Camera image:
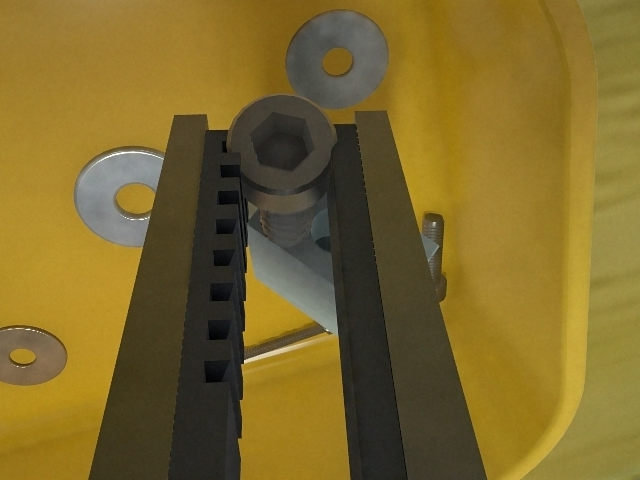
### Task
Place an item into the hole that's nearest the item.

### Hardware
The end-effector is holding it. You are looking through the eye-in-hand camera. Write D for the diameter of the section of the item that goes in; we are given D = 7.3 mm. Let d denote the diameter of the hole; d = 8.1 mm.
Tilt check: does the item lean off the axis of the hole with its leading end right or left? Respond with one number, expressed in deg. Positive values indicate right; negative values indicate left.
1
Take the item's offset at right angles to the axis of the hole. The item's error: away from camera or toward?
Toward the camera.
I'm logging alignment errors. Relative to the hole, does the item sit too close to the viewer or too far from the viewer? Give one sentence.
It sits too close to the viewer.
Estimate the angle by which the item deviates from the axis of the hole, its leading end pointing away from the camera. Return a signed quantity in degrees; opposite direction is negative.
1
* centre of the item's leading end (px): [286, 222]
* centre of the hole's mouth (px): [334, 229]
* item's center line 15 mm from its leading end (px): [284, 186]
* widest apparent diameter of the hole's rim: 48 px
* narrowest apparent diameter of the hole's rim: 46 px
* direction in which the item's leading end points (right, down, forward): [-0.03, 0.27, 0.96]
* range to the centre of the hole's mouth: 12.0 cm
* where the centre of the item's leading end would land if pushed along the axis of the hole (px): [286, 254]
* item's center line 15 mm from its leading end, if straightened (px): [286, 185]
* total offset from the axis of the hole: 0.9 cm
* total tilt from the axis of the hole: 1°
